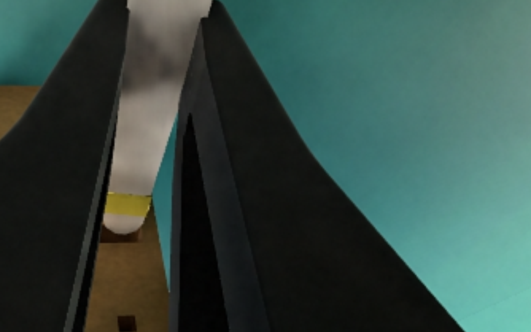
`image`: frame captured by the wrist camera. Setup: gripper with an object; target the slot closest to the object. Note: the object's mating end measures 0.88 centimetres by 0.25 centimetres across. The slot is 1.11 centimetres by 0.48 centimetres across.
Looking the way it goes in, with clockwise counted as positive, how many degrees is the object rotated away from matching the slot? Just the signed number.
+9

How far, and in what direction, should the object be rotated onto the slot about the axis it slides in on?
9 degrees counterclockwise

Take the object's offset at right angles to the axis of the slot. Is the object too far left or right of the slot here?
right

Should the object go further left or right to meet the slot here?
left

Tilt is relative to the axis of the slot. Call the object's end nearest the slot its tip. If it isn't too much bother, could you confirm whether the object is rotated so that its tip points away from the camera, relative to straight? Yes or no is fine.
Yes
